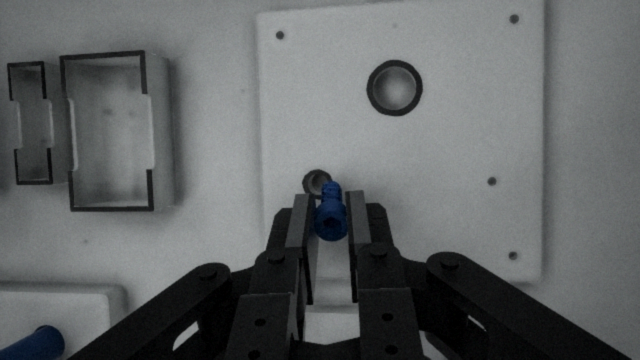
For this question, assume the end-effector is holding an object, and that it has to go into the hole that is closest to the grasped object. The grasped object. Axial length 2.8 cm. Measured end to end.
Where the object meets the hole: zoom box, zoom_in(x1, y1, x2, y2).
zoom_in(280, 160, 380, 260)
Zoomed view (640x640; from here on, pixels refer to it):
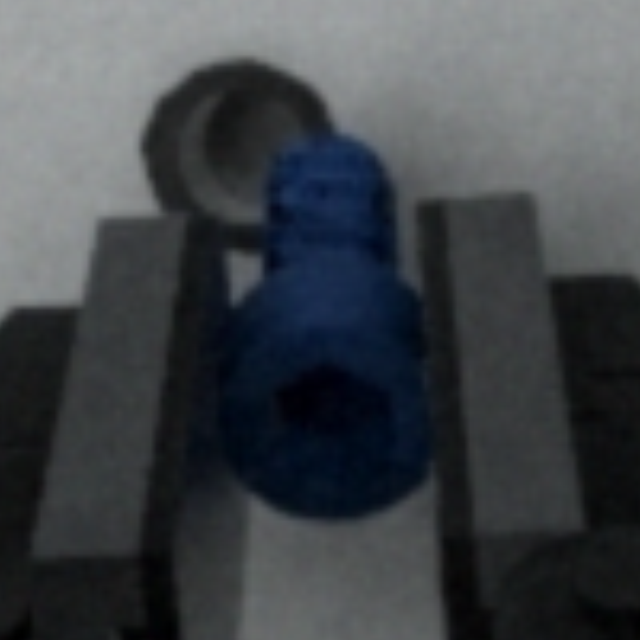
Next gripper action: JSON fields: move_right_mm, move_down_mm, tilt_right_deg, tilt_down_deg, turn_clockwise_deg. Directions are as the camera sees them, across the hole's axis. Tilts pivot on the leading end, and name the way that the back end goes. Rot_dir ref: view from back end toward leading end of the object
{"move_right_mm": -6.2, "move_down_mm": -1.8, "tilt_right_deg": -7, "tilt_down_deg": -20, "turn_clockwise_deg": 0}
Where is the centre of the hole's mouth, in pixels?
(242, 157)
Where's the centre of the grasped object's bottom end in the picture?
(329, 191)
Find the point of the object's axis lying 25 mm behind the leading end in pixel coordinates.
(327, 393)
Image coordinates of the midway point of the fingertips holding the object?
(327, 412)
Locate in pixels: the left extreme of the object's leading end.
(264, 194)
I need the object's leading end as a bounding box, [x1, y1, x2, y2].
[264, 133, 394, 249]
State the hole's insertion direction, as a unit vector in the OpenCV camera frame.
[0.17, -0.08, 0.98]
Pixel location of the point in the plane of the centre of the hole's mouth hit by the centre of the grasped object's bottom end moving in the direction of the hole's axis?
(337, 186)
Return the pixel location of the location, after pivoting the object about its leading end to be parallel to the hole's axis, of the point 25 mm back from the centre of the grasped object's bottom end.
(264, 239)
